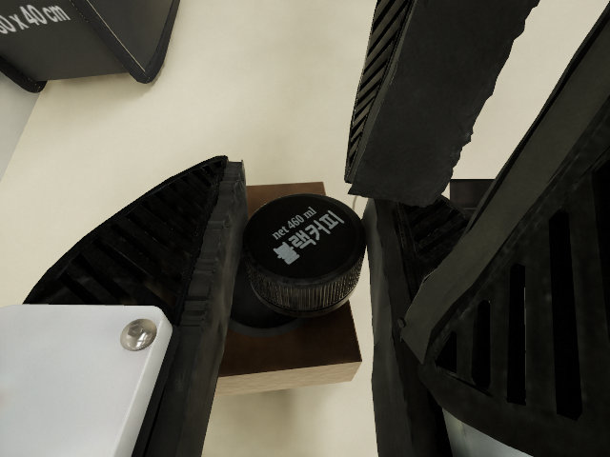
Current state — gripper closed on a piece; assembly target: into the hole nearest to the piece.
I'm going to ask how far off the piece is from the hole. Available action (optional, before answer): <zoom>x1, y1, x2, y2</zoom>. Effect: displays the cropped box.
<zoom>120, 127, 450, 457</zoom>
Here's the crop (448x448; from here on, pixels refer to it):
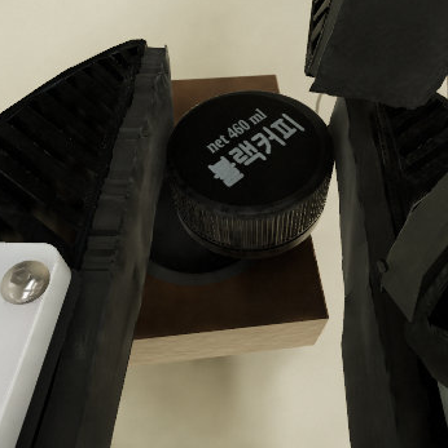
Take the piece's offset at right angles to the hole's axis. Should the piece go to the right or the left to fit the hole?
It should go to the left.
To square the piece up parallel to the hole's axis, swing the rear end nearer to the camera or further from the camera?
nearer
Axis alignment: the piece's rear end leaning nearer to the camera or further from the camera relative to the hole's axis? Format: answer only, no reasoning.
further
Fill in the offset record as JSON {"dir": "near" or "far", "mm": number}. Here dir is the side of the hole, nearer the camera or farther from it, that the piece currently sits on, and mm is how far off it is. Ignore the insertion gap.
{"dir": "near", "mm": 1.3}
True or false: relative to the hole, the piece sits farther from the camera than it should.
False
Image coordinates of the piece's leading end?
(250, 191)
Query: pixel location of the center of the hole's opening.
(201, 202)
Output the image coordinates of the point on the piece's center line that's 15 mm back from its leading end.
(251, 155)
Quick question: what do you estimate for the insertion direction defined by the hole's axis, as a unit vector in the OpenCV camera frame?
[-0.03, 0.62, 0.78]
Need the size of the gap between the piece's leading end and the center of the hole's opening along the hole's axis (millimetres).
7.2 mm
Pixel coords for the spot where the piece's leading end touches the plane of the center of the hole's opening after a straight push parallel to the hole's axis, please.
(249, 205)
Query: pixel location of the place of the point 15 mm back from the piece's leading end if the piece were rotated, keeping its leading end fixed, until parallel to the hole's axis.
(252, 158)
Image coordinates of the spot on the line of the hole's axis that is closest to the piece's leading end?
(200, 188)
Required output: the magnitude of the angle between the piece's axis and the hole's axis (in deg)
4°
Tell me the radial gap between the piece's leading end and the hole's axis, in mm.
13.5 mm
